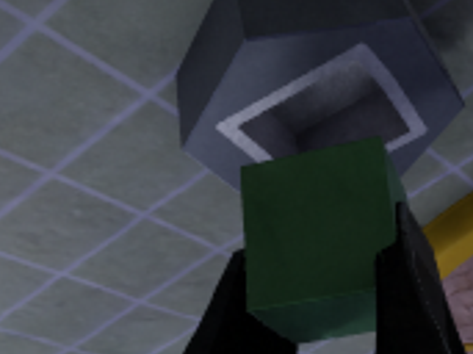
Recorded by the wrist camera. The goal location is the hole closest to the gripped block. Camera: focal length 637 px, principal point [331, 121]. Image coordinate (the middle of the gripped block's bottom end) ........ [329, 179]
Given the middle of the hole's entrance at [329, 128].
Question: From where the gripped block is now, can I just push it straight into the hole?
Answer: No. Tilt the gripped block's tail end 9° right and 9° closer to the camera, pivoting on its leading end. Turn it 11° counterclockwise, as seen from its tail end. Move the gripped block 4 mm right and 3 mm farther from the camera. Then guide it straight in.
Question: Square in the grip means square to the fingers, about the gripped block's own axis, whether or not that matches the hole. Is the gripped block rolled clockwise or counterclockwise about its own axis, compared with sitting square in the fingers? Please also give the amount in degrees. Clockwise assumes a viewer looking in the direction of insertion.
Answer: clockwise, 9°
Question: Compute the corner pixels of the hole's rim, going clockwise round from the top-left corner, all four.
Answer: [236, 126], [358, 56], [413, 129], [305, 187]
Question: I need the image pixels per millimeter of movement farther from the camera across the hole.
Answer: 2.4
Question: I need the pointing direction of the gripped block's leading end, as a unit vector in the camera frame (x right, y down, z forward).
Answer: [-0.09, -0.84, 0.54]
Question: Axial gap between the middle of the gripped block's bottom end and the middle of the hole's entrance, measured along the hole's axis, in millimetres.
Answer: 19 mm
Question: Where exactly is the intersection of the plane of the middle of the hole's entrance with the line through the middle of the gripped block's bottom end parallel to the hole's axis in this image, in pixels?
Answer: [314, 126]
